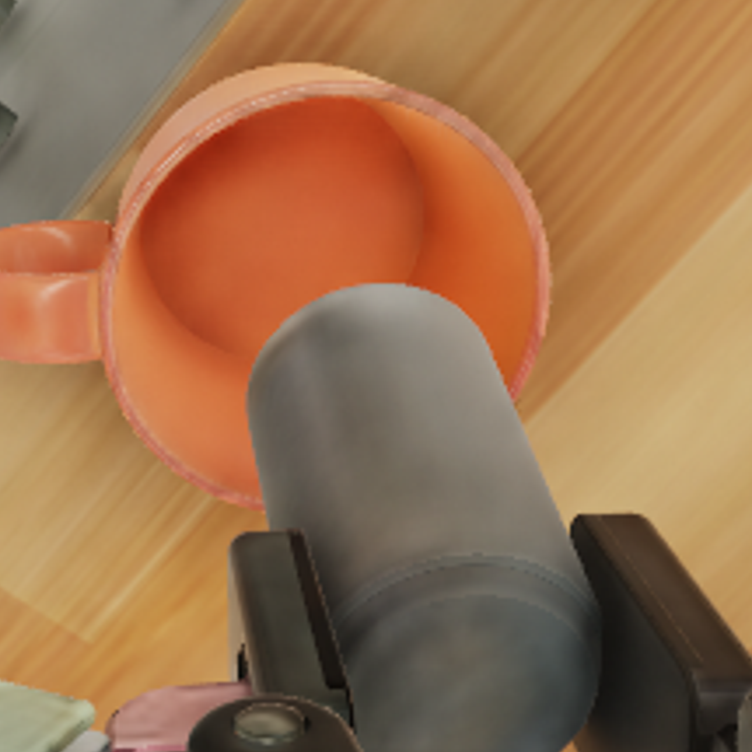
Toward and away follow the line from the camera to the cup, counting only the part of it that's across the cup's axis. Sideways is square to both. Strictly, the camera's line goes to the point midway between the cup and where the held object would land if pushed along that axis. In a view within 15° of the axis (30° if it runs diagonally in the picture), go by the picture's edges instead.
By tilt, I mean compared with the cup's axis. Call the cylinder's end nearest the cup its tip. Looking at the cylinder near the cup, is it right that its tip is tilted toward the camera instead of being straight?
Yes

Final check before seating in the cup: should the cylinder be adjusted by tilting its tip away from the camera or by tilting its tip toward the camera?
It should be adjusted by tilting its tip 7° away from the camera.

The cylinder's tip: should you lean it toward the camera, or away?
away

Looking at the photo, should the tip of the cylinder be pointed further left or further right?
It should be pointed further left.
